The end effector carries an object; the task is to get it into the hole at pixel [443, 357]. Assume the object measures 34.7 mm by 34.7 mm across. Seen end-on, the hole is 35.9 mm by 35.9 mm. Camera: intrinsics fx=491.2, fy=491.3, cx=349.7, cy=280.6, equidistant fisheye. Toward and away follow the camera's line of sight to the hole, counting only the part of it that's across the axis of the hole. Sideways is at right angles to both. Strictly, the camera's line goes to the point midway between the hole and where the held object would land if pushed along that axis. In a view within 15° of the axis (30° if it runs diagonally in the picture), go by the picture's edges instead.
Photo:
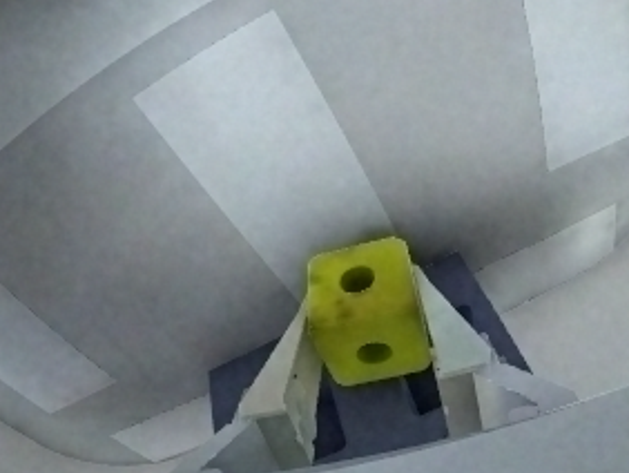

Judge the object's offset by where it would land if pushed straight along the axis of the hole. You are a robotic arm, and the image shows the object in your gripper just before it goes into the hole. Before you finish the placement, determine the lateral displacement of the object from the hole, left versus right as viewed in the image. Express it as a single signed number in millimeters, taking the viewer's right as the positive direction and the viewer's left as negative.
-17.2 mm

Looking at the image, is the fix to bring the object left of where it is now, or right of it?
The fix is to bring it right.

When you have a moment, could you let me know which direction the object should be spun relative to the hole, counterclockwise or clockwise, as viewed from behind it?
Counterclockwise

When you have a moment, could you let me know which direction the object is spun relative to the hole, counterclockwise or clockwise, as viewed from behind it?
Clockwise

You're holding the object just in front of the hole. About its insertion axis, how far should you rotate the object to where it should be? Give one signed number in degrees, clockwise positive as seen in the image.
-11°

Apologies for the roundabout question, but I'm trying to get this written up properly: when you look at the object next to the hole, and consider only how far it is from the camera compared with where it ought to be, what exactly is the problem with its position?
It's too far from the camera

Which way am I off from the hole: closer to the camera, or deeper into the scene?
Deeper into the scene.

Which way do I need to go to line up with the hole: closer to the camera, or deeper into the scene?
Closer to the camera.

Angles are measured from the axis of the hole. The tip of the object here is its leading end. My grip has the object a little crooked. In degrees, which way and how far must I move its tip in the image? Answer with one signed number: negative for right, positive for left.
-7°
